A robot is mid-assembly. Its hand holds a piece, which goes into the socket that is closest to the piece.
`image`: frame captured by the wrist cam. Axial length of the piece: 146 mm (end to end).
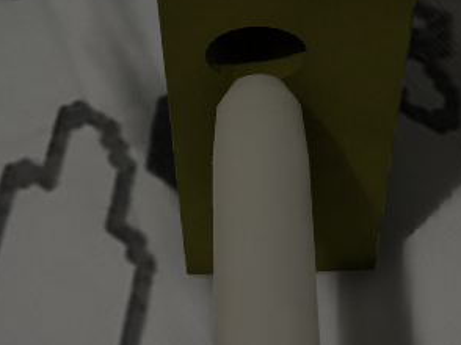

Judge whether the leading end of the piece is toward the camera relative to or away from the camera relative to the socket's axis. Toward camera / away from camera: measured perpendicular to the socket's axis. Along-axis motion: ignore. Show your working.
Leading end at (258, 86), socket at (256, 55)
Gap along the axis ≈ 2.8 mm
Pushed straight in, it lands at (257, 71)
Its miss has a component of 15.9 px away from the camera
Scale that way ≈ 5.04 px/mm
Offset = 15.9 / 5.04 = 3.2 mm
Answer: away
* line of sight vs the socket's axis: 48°
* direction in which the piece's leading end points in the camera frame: [-0.03, -0.82, 0.57]
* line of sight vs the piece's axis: 48°
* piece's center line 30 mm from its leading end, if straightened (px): (264, 277)
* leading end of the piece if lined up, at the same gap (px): (257, 70)
